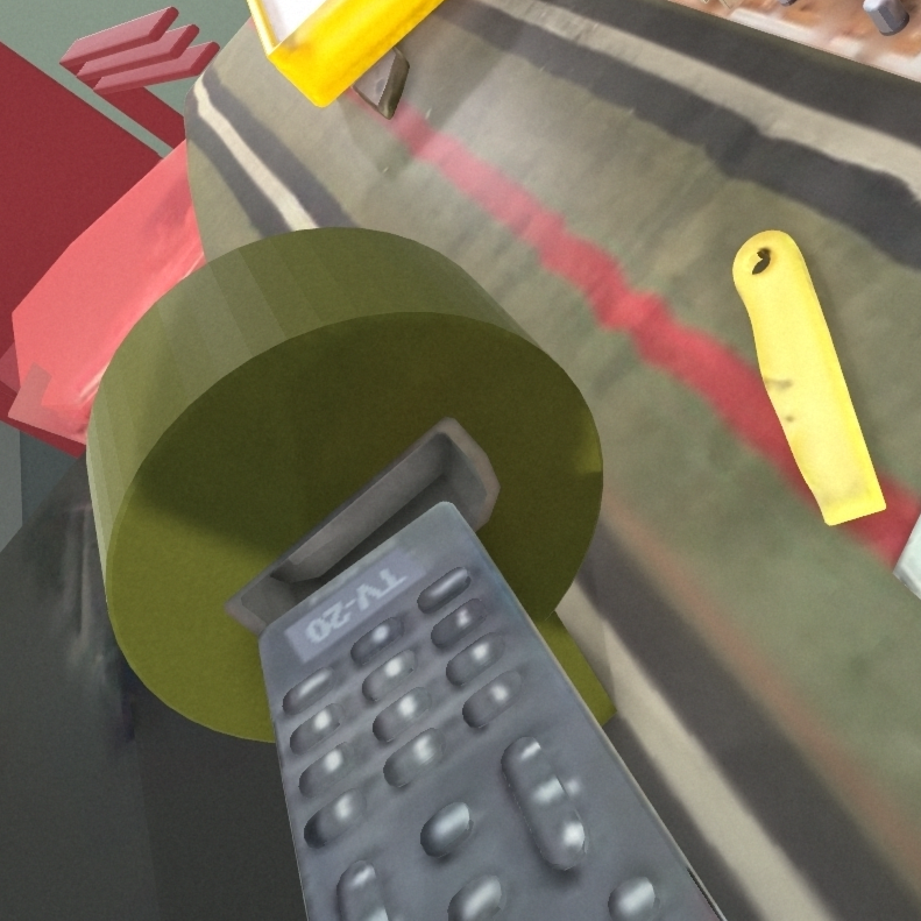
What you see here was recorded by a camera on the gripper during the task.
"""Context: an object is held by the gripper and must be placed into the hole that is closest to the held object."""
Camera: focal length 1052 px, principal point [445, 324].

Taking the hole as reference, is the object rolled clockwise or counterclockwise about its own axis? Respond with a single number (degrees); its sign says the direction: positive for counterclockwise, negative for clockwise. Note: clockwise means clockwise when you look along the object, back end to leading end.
-6
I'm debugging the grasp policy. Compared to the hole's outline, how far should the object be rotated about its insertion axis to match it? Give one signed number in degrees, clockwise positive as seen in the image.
-6°
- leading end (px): [378, 598]
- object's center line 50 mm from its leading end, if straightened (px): [485, 819]
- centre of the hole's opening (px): [376, 548]
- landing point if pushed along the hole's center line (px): [371, 583]
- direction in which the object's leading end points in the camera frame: [-0.27, -0.30, 0.91]
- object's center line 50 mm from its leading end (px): [454, 788]
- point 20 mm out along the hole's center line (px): [412, 619]
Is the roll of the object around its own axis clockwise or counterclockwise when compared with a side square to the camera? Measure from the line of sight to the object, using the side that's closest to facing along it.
counterclockwise
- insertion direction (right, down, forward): [-0.36, -0.43, 0.83]
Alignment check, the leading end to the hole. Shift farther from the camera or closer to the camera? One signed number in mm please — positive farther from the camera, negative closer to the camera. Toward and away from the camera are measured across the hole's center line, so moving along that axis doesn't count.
-7
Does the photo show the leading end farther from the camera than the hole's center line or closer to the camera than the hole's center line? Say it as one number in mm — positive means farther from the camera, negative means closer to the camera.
7
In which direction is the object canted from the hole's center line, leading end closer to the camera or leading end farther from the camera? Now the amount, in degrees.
farther, 10°
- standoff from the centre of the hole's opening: 4 mm
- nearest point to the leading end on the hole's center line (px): [383, 562]
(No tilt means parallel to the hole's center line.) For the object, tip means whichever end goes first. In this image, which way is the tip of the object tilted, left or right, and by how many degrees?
Right, 2 degrees
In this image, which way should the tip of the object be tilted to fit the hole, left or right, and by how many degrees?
Left, 2 degrees
